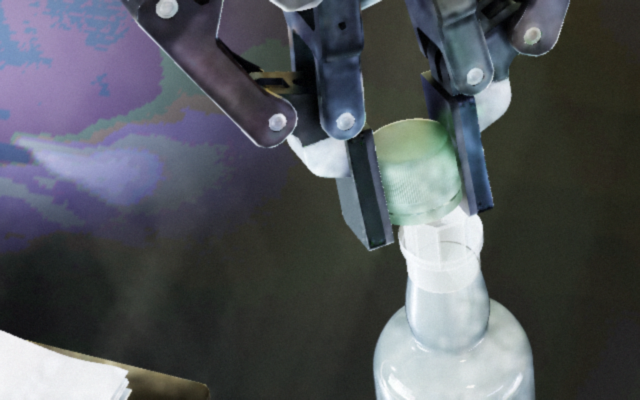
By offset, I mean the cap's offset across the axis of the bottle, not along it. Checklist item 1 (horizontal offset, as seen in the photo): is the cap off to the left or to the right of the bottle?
Left
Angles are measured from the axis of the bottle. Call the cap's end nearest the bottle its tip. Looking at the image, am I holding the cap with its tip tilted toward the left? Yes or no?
No
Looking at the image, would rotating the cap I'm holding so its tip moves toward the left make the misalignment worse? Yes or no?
No
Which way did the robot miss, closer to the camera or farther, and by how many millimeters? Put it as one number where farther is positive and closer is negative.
-3.4 mm
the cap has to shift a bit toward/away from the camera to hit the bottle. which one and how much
away, 3.4 mm
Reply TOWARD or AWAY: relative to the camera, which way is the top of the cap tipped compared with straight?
AWAY
